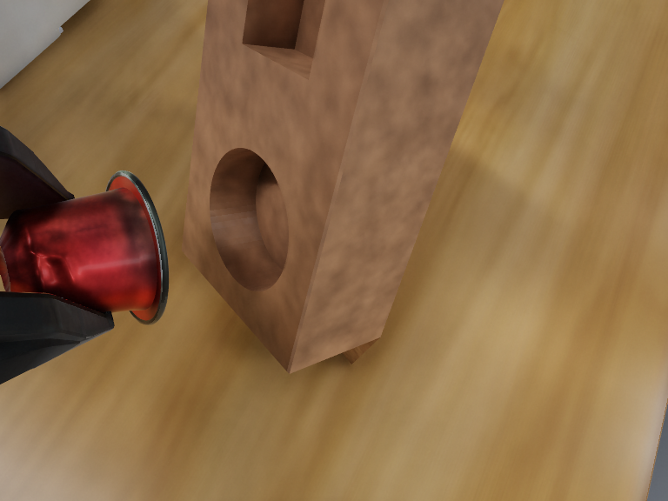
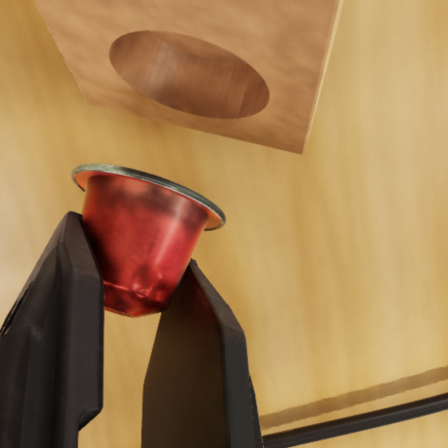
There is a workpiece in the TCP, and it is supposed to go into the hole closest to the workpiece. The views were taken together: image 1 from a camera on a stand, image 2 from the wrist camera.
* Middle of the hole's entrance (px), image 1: x=245, y=221
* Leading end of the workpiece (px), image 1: x=137, y=248
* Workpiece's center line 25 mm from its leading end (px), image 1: x=17, y=268
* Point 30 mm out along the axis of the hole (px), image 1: x=134, y=238
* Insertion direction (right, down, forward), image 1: [0.75, -0.17, 0.64]
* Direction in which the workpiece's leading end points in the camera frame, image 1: [0.75, -0.17, 0.64]
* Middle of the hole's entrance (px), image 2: x=188, y=79
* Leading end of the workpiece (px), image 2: x=149, y=196
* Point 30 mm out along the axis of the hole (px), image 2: x=151, y=197
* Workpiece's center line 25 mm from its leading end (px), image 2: x=115, y=299
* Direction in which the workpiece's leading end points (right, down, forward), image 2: [0.29, -0.93, 0.22]
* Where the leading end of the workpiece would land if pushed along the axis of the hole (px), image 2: x=184, y=85
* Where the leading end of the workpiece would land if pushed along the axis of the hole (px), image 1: x=240, y=231

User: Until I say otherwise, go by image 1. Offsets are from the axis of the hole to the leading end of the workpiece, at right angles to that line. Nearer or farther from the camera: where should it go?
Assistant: nearer

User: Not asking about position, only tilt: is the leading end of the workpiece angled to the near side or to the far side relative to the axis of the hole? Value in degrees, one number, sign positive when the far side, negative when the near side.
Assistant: -1

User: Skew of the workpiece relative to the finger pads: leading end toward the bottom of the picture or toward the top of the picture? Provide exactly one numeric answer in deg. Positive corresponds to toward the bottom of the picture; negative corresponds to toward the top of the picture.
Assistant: -1
